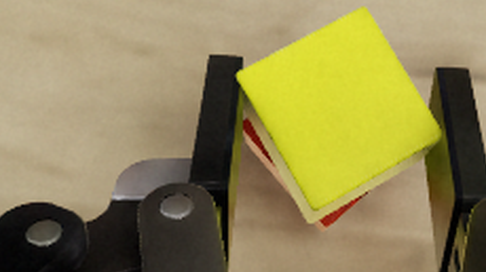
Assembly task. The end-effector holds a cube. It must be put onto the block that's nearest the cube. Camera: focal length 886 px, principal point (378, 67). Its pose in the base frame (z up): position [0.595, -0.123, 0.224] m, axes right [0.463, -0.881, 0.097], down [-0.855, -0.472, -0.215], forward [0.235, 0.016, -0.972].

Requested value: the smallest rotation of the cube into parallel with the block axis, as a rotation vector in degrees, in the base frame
[1, -2, 0]

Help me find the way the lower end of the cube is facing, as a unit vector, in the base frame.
[-0.04, -0.01, -1.00]

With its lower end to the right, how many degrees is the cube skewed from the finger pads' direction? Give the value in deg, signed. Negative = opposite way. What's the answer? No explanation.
0

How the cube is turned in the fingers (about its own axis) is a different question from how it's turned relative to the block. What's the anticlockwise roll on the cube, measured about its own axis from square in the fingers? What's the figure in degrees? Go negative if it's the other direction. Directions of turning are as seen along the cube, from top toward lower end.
+32

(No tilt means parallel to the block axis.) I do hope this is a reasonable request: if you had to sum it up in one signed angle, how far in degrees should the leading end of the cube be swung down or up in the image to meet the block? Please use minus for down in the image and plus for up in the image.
+2°

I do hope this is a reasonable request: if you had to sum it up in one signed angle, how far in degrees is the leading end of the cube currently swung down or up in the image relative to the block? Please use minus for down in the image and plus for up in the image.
-2°

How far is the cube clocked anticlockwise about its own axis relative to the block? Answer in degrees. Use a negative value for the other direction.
-10

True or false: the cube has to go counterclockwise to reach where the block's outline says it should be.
True.
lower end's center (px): (332, 132)
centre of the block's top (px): (333, 132)
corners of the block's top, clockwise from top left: (237, 123), (340, 40), (427, 141), (326, 229)
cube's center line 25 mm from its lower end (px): (339, 109)

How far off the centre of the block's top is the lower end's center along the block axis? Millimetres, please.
Unclear when looking along the axis: probably 0 to 14 mm. A look from the side would help.
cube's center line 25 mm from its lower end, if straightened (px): (338, 114)
